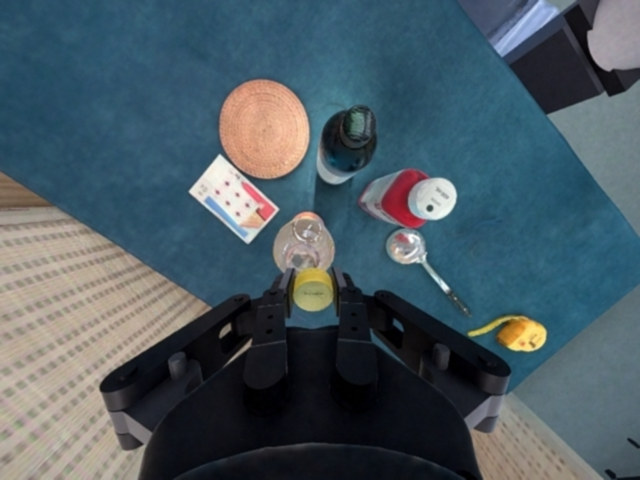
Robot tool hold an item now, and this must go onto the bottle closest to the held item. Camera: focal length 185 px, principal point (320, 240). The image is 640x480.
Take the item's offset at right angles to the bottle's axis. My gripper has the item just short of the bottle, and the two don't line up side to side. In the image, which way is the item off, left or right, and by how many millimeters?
Right, 10.8 mm
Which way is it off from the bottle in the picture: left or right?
Right
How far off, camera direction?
12.2 mm too far from the camera.
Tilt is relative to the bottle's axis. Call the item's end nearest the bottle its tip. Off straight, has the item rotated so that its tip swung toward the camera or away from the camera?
Toward the camera
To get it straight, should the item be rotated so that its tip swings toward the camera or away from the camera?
Away from the camera
